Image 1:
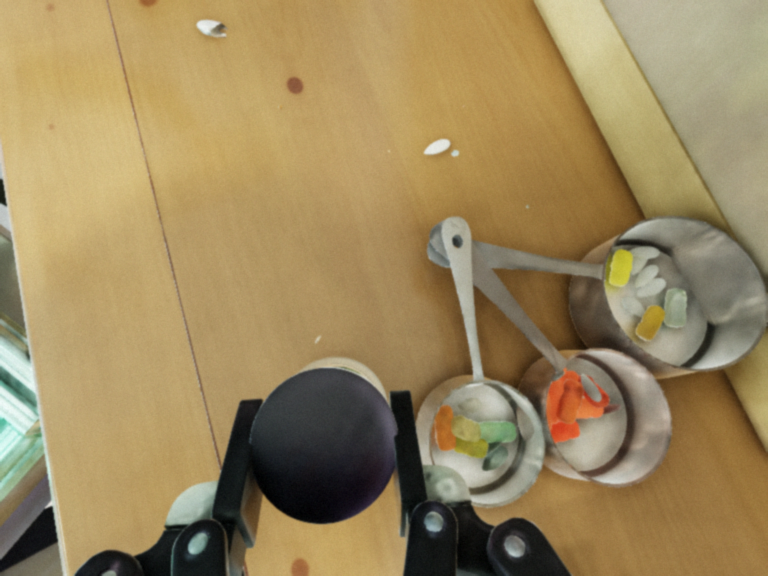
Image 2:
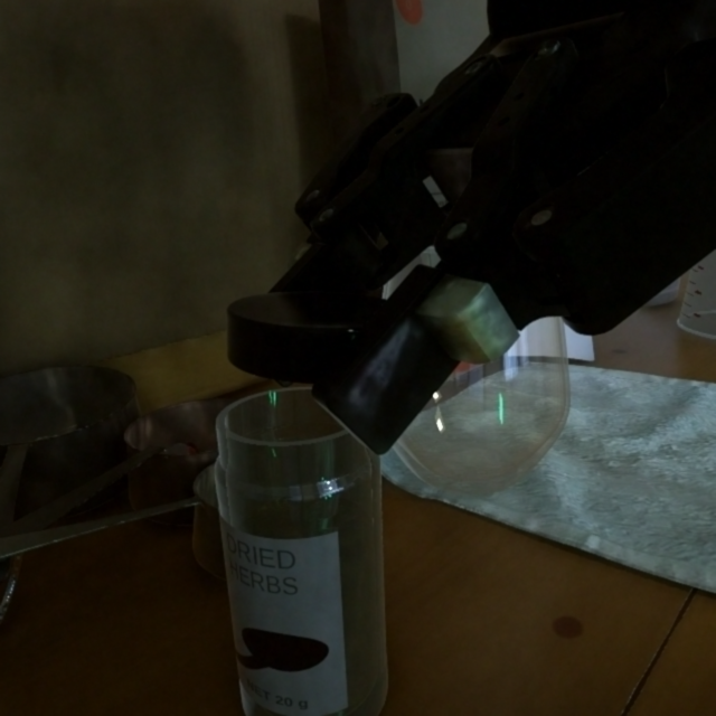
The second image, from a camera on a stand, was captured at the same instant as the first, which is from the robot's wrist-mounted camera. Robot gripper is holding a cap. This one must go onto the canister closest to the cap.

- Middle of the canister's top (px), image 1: (333, 411)
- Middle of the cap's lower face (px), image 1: (327, 436)
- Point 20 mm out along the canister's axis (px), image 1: (331, 414)
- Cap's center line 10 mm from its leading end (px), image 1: (325, 442)
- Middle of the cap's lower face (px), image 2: (319, 355)
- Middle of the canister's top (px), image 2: (294, 412)
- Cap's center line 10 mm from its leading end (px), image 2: (320, 315)
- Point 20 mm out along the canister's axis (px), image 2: (288, 334)
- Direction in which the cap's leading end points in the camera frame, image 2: [-0.04, 0.96, 0.28]
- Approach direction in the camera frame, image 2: [0.04, 0.96, 0.29]
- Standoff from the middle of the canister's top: 14 mm
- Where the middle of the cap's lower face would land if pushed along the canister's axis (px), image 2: (322, 408)
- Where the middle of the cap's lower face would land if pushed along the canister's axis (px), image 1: (329, 432)
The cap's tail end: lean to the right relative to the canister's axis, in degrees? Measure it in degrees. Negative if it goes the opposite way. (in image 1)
-2
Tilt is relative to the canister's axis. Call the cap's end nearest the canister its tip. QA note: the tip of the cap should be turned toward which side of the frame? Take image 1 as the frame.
Left
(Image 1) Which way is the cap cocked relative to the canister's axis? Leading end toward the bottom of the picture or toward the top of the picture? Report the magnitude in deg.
Up, 4°
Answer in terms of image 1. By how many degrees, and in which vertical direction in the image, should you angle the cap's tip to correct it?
4° down
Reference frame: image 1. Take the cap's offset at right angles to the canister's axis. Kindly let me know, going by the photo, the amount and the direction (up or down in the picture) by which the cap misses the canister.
Down, 7 mm
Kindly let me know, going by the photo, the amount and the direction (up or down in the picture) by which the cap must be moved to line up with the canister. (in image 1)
Up, 7 mm
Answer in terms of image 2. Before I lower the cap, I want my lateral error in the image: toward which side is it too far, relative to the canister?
The right.
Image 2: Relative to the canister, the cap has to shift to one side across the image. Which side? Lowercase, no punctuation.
left
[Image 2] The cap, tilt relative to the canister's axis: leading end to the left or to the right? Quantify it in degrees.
Left, 5°
